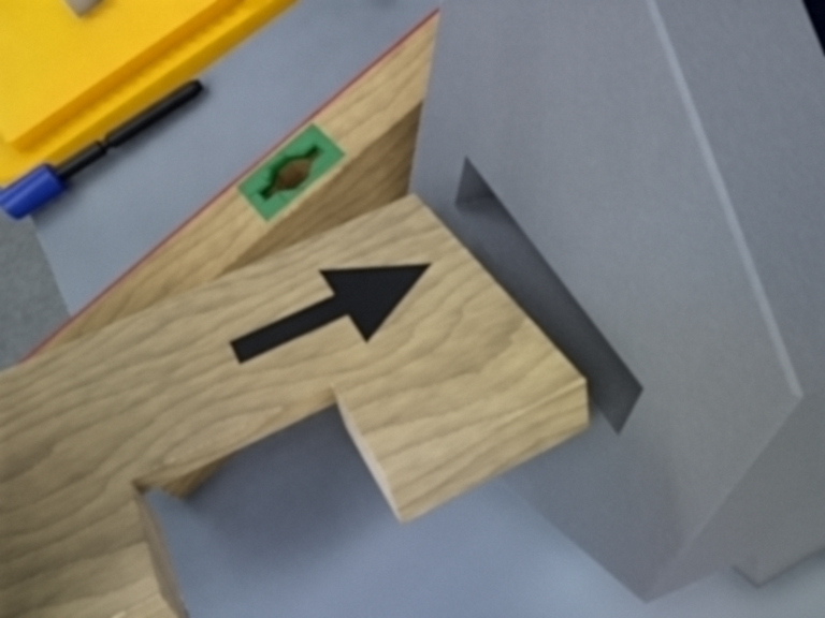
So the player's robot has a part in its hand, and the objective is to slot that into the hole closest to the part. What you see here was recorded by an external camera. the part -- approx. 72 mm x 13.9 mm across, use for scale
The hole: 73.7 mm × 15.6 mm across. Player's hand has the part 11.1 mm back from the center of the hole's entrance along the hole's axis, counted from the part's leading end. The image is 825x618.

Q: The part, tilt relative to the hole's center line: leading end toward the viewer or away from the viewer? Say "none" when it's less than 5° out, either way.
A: Toward
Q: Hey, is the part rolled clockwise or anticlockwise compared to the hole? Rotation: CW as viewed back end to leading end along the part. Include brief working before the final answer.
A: Across its leading end, its midline runs from (488, 272) to (495, 319)
Matched to the hole, that would run from (491, 276) to (492, 316)
So it's rolled about 11° anticlockwise
So: Anticlockwise
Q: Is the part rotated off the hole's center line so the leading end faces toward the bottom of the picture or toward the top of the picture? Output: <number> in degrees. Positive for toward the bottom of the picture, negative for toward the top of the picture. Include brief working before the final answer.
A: Leading end at (492, 296)
50 mm back along its center line: (277, 397)
If it were straight, that would be at (267, 352)
The difference has a component of 47.3 px toward the bottom of the picture
At about 5.08 px/mm, that's 47.3 / 5.08 = 9.3 mm
Its back end leans asin(9.3 / 50) = 11° that way, so its leading end points toward the top of the picture
So: -11
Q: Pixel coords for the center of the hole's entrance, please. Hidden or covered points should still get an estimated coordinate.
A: (535, 283)
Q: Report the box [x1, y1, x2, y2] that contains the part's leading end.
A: [414, 192, 589, 427]
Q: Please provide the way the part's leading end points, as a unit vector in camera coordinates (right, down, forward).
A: [0.89, -0.41, 0.21]
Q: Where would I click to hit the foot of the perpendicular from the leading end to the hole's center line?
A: (491, 294)
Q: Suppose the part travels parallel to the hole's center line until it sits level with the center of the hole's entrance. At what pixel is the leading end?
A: (536, 285)
